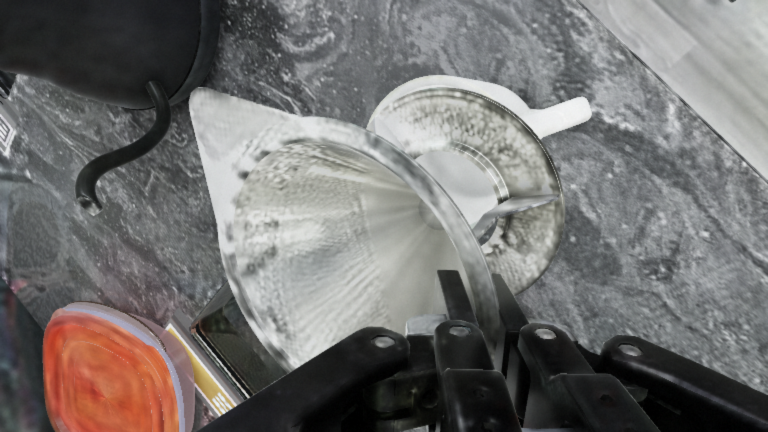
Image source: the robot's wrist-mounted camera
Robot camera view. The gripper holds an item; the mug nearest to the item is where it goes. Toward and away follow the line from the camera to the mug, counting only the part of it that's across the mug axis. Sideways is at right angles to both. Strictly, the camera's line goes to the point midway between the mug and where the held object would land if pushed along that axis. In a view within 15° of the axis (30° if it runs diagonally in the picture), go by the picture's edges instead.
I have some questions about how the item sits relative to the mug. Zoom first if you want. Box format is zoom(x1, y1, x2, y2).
zoom(310, 0, 690, 380)
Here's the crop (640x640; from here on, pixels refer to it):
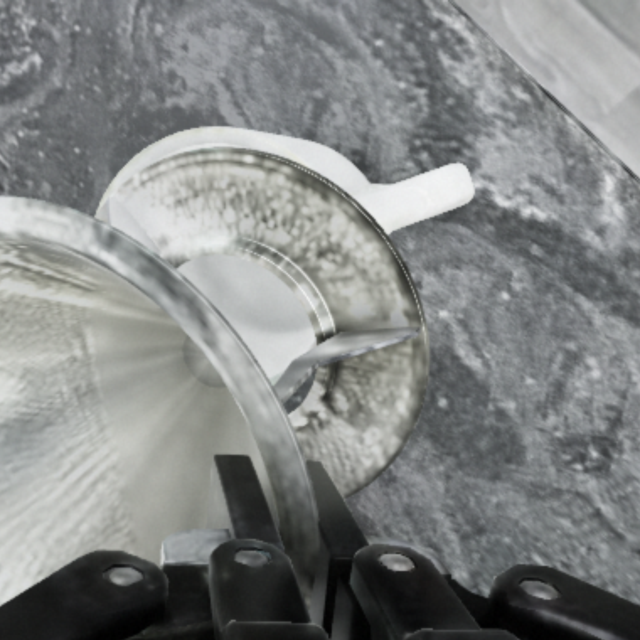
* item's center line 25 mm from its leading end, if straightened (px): (201, 362)
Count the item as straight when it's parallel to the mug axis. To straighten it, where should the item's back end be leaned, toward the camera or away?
It should be leaned toward the camera.
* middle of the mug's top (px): (210, 270)
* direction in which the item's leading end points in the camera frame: [0.52, -0.35, 0.78]
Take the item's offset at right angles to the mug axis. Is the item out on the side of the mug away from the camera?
No
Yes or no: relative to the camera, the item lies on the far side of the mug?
No
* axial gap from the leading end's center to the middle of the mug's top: 23.6 mm
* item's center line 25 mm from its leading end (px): (189, 374)
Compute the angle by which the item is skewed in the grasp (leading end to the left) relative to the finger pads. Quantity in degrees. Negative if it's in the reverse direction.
-32
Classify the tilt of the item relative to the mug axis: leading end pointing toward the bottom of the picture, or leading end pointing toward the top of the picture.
up
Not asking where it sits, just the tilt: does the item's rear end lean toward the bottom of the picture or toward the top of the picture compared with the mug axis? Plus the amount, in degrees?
3° down
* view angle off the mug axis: 21°
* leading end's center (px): (233, 340)
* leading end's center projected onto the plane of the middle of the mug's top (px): (258, 323)
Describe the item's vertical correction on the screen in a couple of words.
Move it up
